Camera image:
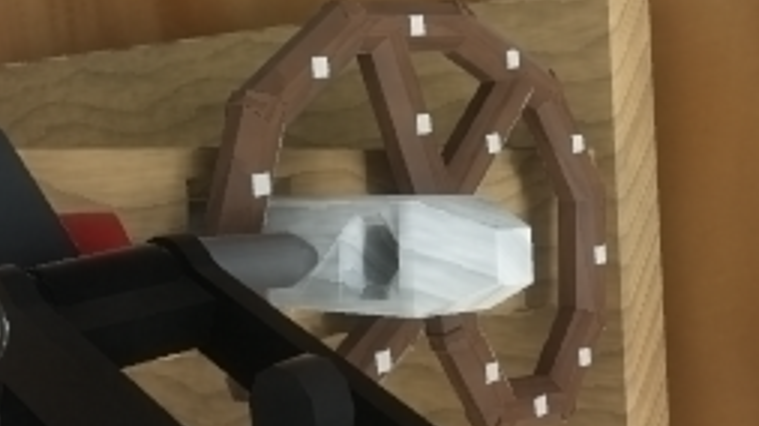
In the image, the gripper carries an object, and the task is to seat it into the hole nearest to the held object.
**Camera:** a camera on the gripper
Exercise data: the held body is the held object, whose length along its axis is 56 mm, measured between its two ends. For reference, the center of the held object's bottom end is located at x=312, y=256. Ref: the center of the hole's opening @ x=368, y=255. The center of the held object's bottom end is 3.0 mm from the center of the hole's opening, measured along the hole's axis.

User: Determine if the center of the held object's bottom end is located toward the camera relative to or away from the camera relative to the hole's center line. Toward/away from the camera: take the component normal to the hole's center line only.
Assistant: Away
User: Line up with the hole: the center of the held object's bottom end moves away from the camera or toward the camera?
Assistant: Toward
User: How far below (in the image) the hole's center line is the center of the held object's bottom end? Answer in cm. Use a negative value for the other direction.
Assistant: 0.0
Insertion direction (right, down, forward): [0.71, 0.07, 0.70]
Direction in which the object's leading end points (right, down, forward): [0.76, 0.04, 0.65]
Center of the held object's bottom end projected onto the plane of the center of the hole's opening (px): x=331, y=255
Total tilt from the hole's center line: 4°
